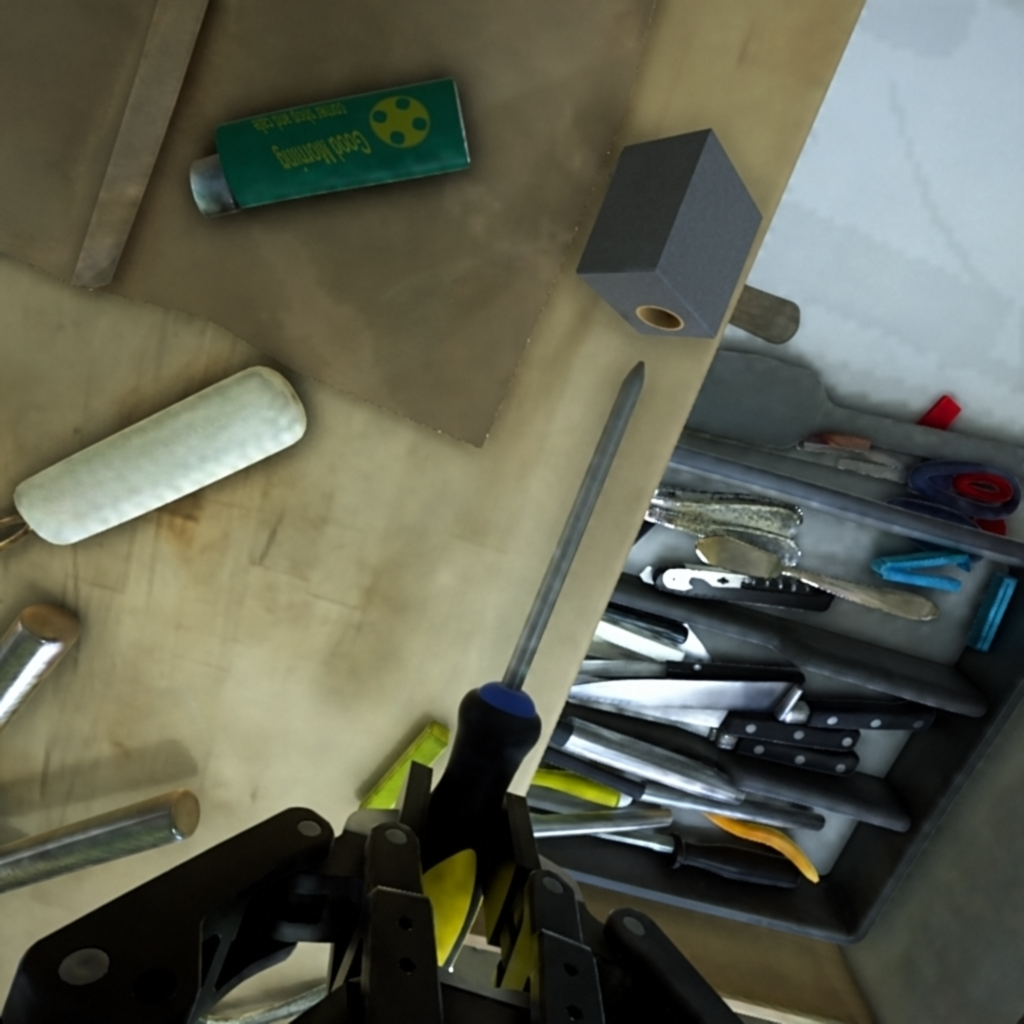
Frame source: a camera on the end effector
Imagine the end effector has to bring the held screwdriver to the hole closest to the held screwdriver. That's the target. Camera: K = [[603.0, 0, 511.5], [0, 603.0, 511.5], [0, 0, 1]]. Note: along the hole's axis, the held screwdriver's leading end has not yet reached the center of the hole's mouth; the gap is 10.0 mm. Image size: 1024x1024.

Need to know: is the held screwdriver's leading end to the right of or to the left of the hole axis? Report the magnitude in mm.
0.1 mm left

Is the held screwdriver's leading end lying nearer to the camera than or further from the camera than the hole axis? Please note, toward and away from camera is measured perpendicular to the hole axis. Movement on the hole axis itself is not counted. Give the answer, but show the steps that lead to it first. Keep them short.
Leading end at (642, 361), hole at (659, 318)
Gap along the axis ≈ 10.0 mm
Pushed straight in, it lands at (654, 329)
Its miss has a component of 12.4 px further from the camera
Scale that way ≈ 1.36 px/mm
Offset = 12.4 / 1.36 = 9.1 mm
Answer: further

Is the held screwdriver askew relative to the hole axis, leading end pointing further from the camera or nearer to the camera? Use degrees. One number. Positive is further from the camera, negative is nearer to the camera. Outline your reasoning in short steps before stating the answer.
If it were straight, the held screwdriver would be seen about 72° from end-on
It's seen about 72° from end-on
Its rear end leans 72 - 72 = 0°
Answer: 0

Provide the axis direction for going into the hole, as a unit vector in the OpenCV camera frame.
[0.37, -0.93, 0.01]

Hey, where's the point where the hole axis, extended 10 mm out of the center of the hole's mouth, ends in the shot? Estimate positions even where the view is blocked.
(646, 351)

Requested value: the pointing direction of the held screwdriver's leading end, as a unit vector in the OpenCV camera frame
[0.37, -0.93, 0.01]

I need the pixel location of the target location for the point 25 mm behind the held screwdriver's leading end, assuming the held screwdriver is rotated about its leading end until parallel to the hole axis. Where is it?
(610, 441)
